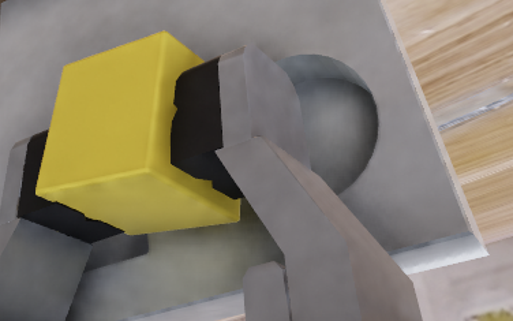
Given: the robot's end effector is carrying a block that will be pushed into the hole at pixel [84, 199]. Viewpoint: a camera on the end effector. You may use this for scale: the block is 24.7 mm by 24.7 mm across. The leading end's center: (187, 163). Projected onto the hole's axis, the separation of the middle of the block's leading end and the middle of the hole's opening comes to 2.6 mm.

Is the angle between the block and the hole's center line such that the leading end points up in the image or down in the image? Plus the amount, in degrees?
down, 1°

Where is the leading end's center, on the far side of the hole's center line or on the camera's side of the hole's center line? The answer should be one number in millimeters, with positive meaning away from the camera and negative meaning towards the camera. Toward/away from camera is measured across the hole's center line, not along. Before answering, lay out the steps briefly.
Leading end at (187, 163), hole at (84, 199)
Gap along the axis ≈ 2.6 mm
Pushed straight in, it lands at (194, 167)
Its miss has a component of 86.7 px towards the camera
Scale that way ≈ 4.0 px/mm
Offset = 86.7 / 4.0 = 21.7 mm
So: -21.7

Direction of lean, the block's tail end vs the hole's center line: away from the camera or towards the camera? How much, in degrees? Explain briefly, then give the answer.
Leading end at (187, 163)
20 mm back along its center line: (118, 122)
If it were straight, that would be at (129, 129)
The difference has a component of 14.2 px away from the camera
At about 4.57 px/mm, that's 14.2 / 4.57 = 3.1 mm
Its tail end leans asin(3.1 / 20) = 9° that way, so its leading end points towards the camera
So: away, 9°

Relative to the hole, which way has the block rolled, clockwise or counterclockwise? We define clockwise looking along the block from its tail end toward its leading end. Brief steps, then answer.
Across its leading end, its midline runs from (182, 230) to (192, 104)
Matched to the hole, that would run from (192, 227) to (183, 108)
So it's rolled about 11° clockwise
So: clockwise

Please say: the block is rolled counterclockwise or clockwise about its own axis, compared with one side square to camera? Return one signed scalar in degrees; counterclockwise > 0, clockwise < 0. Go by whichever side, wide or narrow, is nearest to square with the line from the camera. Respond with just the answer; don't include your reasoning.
32

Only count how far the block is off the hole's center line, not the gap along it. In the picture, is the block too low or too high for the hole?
It's too high in the picture.

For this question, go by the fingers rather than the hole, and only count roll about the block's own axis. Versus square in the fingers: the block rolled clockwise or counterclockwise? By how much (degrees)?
clockwise, 7°
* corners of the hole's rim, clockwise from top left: (32, 155), (136, 114), (149, 253), (29, 288)
